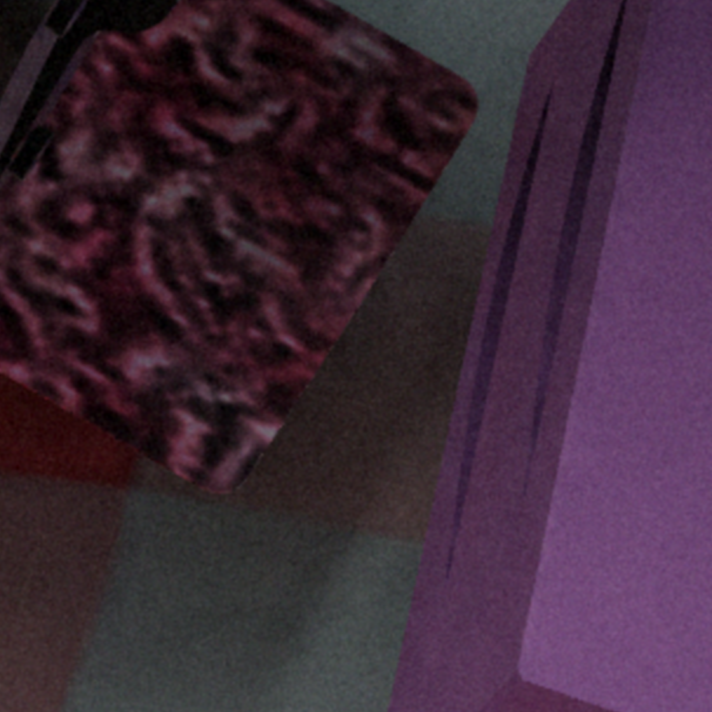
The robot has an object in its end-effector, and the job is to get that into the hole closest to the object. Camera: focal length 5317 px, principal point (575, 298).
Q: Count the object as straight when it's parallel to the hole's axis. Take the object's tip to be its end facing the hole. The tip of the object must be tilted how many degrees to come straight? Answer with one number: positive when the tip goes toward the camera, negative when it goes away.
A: -14°
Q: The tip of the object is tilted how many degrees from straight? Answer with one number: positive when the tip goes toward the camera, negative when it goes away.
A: +14°
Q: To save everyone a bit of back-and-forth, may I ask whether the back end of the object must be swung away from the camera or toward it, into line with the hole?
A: Toward
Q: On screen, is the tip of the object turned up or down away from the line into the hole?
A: down
